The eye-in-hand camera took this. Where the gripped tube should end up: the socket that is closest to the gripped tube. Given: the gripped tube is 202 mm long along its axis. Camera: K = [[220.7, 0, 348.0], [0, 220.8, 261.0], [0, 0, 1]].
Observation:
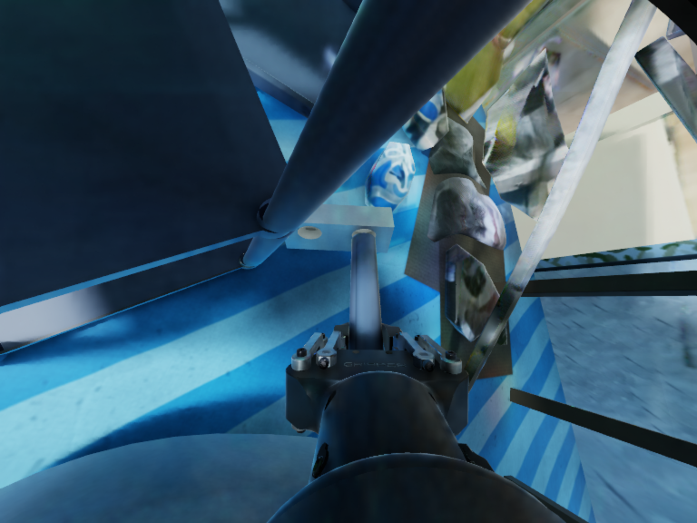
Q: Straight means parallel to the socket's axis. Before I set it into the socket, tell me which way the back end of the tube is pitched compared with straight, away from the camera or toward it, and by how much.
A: Toward the camera by 5°

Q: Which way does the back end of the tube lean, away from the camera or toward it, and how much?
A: Toward the camera, 5 degrees.

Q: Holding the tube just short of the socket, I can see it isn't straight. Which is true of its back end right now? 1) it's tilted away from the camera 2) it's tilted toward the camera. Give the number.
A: 2
